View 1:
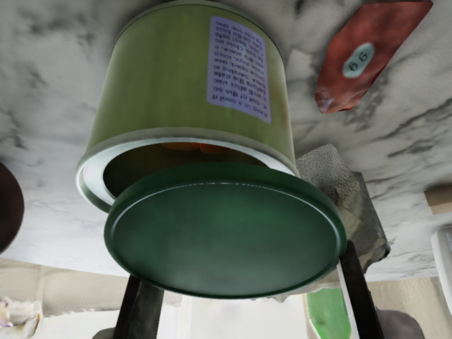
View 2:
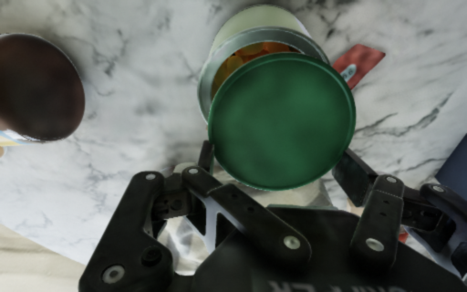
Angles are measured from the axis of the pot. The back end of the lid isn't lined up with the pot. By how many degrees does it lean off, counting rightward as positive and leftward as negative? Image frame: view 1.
-2°
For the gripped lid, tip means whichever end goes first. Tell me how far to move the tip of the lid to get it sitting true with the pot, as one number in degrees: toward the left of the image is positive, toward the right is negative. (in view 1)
2°
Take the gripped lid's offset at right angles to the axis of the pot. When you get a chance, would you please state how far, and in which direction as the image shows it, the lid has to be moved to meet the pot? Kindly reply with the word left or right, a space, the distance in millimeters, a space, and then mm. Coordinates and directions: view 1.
left 14 mm
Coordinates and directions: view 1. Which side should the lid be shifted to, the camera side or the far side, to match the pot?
The camera side, 6 mm.
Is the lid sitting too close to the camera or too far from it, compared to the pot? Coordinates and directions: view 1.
Too far
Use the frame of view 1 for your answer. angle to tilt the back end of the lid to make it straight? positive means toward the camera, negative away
-14°
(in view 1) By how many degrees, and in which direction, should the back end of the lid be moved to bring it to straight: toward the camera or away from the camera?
14°, away from the camera
